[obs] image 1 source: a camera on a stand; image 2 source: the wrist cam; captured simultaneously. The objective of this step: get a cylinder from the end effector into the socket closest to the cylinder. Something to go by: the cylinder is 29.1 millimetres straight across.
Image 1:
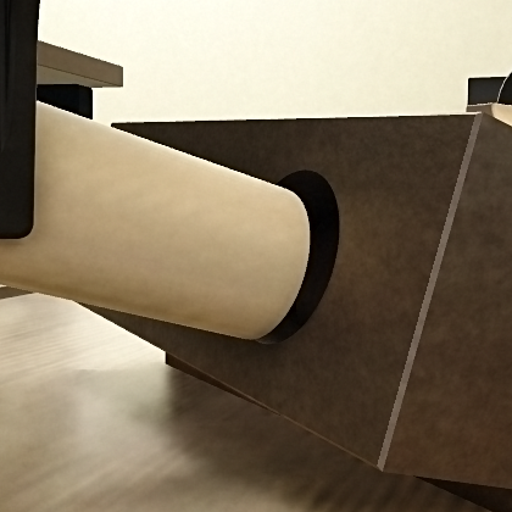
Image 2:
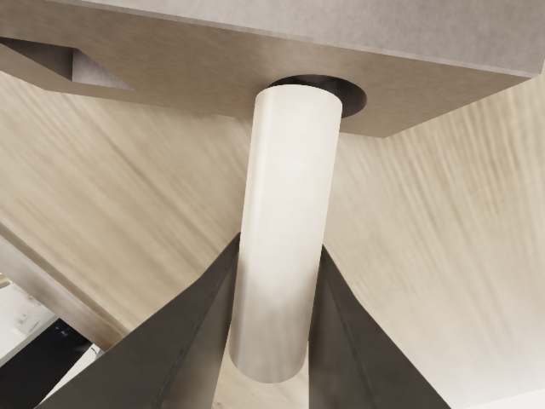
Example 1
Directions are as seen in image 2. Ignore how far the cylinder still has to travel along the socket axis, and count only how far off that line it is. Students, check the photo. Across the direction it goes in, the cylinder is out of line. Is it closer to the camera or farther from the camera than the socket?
Farther
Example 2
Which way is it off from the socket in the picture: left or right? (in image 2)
Left
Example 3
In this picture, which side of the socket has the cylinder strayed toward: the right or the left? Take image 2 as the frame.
It has strayed toward the left.
